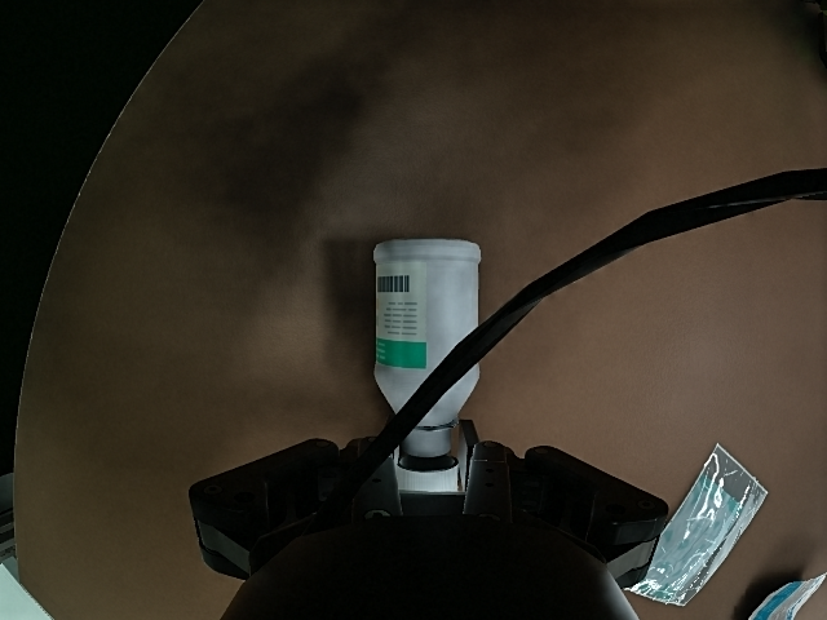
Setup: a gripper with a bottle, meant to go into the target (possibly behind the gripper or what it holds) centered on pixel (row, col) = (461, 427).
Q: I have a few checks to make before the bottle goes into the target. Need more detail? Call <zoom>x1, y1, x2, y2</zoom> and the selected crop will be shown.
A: <zoom>270, 210, 540, 480</zoom>
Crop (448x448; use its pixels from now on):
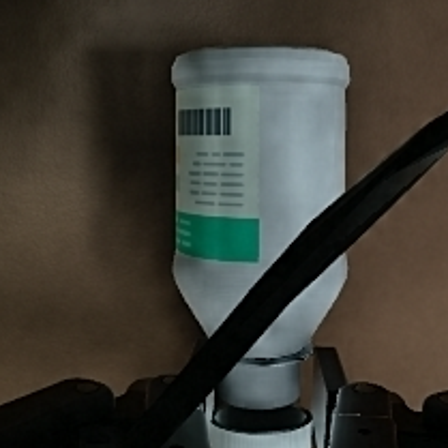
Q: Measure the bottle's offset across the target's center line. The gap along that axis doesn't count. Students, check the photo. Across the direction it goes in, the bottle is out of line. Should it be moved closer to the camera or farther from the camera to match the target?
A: Closer
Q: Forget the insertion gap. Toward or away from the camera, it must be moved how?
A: Toward the camera
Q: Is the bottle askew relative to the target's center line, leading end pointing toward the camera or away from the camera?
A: Away
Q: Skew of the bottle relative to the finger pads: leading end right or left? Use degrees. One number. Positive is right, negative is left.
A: +3
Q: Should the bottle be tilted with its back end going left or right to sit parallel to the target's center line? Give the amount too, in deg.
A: 0°
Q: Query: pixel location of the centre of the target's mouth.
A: [260, 416]
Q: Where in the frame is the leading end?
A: [259, 394]
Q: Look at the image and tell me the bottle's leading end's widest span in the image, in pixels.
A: 82 px
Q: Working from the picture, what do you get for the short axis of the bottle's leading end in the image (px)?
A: 31 px
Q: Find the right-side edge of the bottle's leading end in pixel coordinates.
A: [300, 394]
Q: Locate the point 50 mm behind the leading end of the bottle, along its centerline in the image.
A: [260, 224]
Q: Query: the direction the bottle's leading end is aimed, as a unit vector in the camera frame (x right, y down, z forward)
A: [0.00, 1.00, 0.04]
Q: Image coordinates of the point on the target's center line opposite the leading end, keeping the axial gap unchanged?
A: [260, 397]
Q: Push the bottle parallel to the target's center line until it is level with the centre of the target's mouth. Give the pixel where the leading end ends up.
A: [258, 412]
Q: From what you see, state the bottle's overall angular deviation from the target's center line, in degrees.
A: 5°
